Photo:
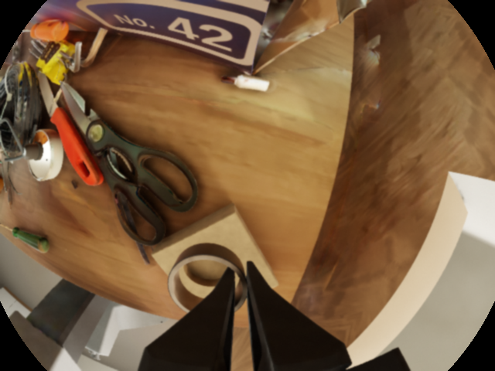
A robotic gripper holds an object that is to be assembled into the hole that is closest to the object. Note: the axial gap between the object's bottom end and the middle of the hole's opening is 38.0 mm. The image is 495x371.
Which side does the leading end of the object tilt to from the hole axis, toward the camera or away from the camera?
away
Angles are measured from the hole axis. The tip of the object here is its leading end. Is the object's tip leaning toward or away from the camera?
It's leaning away from the camera.
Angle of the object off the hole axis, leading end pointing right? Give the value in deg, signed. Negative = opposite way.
1.8
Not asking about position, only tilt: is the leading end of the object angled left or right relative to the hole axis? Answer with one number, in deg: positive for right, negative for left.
1.8
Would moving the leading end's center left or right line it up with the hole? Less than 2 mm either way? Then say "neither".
neither
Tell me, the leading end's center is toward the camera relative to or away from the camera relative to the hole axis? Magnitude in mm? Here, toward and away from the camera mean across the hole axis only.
toward, 21 mm
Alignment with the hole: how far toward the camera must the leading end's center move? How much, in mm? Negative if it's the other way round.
-21
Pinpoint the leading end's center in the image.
[209, 275]
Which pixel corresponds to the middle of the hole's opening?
[209, 267]
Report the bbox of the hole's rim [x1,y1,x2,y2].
[183, 244, 235, 286]
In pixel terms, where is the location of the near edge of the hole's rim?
[210, 244]
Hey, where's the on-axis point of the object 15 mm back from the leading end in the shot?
[207, 287]
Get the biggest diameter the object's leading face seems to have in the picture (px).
70 px
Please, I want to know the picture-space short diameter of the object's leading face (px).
59 px
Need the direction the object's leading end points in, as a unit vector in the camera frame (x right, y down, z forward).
[-0.13, -0.04, 0.99]
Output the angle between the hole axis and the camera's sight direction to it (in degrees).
35.8°
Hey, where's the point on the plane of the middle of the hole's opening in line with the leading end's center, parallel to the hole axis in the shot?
[211, 246]
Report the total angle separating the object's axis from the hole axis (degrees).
8.7°
